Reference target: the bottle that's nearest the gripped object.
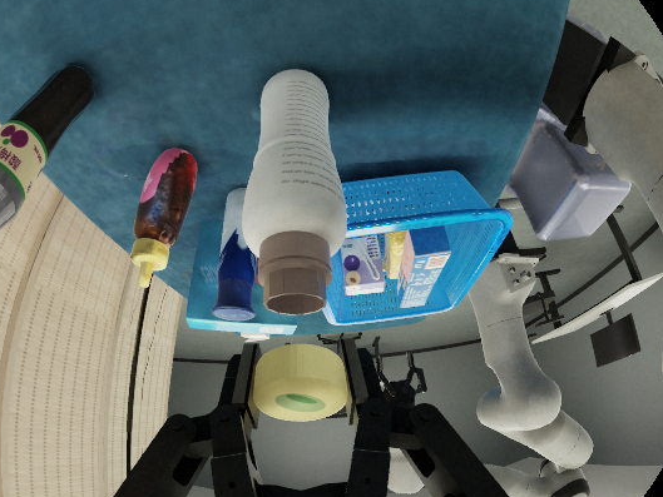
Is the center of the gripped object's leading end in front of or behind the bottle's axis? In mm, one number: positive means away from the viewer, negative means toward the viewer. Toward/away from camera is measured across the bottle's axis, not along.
-11.8
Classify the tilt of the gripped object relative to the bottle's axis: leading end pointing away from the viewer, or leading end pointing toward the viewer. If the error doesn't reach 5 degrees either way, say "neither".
Away
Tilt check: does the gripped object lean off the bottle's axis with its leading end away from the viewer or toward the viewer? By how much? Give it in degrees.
27 degrees away
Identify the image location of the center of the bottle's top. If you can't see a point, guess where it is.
(295, 305)
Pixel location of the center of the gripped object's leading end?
(299, 369)
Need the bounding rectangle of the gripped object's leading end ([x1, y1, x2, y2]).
[256, 342, 343, 391]
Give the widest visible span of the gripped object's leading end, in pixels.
87
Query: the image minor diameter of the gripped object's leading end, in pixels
49
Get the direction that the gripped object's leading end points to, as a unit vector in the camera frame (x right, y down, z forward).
[-0.03, -0.53, 0.85]
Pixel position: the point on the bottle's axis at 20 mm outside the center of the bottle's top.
(295, 341)
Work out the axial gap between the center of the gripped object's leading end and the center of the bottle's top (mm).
36.5
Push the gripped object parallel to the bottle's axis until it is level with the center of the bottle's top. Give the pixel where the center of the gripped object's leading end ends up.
(298, 297)
